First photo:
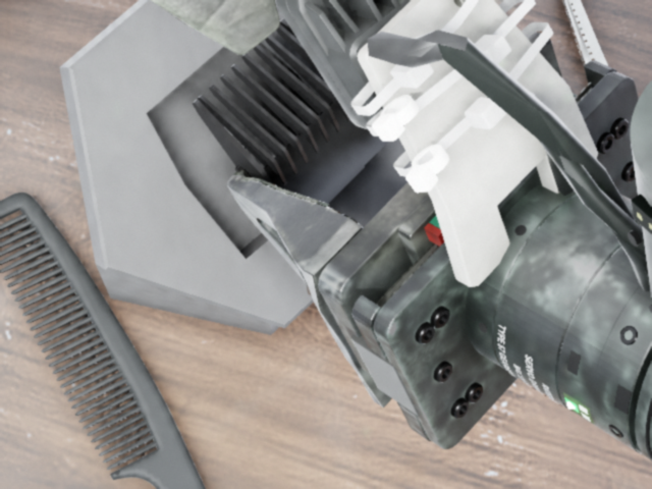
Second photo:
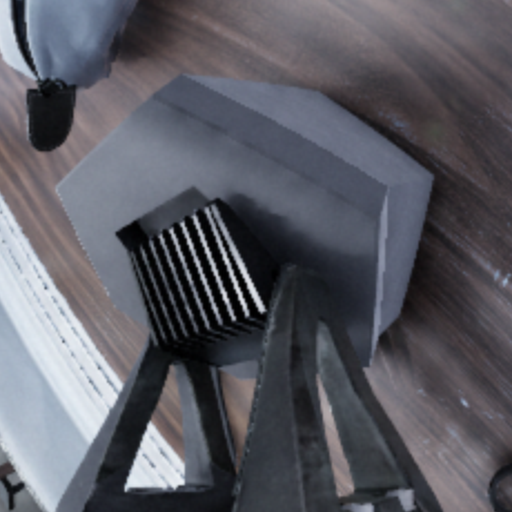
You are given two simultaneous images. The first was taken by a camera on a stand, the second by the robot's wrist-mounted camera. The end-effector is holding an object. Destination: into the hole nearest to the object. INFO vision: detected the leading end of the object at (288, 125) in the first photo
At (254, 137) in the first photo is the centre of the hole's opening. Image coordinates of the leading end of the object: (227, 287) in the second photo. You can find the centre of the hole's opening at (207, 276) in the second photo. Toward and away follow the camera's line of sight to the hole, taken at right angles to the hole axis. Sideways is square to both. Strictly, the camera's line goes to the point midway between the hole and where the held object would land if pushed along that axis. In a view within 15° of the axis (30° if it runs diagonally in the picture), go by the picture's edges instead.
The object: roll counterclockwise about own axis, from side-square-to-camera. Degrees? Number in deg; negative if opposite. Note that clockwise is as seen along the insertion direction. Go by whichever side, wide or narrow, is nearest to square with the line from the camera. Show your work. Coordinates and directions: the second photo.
Across its leading end, its midline runs from (172, 223) to (275, 343)
Square to the camera, that would run from (154, 246) to (299, 328)
So it's rolled about 28° clockwise
Final answer: -28
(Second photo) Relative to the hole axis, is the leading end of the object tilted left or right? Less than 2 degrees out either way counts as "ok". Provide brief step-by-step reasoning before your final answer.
Leading end at (227, 287)
10 mm back along its center line: (214, 309)
If it were straight, that would be at (213, 311)
The difference has a component of 0.2 px right
At about 3.41 px/mm, that's 0.2 / 3.41 = 0.1 mm
Its back end leans asin(0.1 / 10) = 1° that way, so its leading end points left
Final answer: ok
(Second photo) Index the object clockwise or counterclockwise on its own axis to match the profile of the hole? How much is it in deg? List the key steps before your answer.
Across its leading end, its midline runs from (172, 223) to (275, 343)
Matched to the hole, that would run from (173, 223) to (274, 343)
So it's rolled about 1° counterclockwise
Final answer: clockwise, 1 degree
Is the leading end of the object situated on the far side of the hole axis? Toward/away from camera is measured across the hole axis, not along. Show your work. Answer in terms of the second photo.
The second photo: leading end at (227, 287), hole at (207, 276)
The first photo: leading end at (288, 125), hole at (254, 137)
Let g be the gap along the axis, d the offset away from the second photo's camera, and s the offset to the right in the second photo
s ≈ 7.2 mm
In the second photo it looks -0.5 mm out along the axis: 0.81 g + 0.59 d - 0.02 s = -0.5
In the first photo it looks -5.6 mm across the axis (down is positive): 0.97 d + 0.24 s = -5.6
Solving: g = 5.1 mm, d = -7.6 mm
Final answer: no
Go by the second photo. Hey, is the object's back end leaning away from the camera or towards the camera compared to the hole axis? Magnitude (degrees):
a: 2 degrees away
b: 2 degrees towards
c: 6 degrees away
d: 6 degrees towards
d
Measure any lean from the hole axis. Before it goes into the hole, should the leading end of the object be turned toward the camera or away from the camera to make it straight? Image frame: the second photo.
toward
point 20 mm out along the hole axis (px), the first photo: (275, 141)
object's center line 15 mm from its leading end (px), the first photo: (306, 122)
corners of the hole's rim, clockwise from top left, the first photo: (134, 123), (262, 13), (367, 151), (247, 260)
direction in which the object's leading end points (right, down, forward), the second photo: [0.36, -0.64, 0.68]
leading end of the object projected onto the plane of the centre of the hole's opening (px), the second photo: (233, 276)
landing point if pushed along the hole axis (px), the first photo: (283, 124)
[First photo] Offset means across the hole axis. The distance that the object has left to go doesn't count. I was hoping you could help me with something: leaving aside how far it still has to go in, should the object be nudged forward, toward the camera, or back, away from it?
forward
